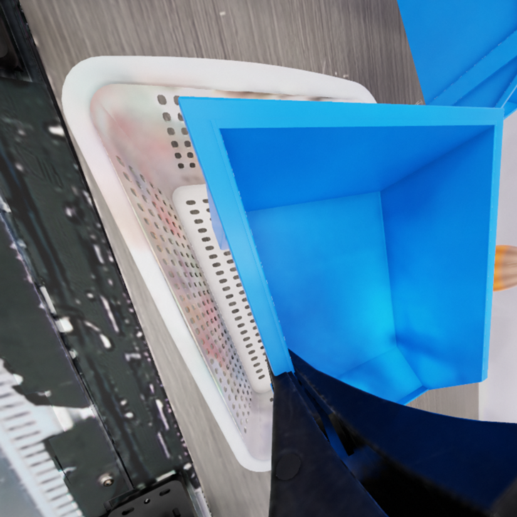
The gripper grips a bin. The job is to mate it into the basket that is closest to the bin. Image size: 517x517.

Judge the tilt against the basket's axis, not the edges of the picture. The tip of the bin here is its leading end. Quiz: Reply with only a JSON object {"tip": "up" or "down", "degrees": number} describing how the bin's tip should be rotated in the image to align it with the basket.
{"tip": "down", "degrees": 5.3}
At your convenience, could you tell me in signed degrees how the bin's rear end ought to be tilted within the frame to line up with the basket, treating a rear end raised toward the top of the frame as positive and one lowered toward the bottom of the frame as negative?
+5.3°
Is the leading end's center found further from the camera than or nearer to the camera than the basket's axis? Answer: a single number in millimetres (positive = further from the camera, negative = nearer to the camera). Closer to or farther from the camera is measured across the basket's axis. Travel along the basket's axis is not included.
10.6
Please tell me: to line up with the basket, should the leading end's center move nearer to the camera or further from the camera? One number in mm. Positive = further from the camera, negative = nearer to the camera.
-10.6
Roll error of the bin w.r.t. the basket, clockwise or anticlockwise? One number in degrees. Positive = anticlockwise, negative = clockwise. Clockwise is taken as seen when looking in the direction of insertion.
-1.3
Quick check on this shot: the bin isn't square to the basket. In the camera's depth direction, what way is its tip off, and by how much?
Away from the camera, 1.9°
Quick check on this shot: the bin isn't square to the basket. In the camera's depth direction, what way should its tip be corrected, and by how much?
Toward the camera, 1.9°
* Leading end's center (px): (331, 298)
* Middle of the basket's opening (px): (316, 281)
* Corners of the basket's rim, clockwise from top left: (59, 73), (373, 96), (417, 363), (256, 473)
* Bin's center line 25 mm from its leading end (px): (344, 301)
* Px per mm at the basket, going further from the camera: 0.9
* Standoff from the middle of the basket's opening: 13.0 mm
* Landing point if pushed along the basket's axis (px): (325, 297)
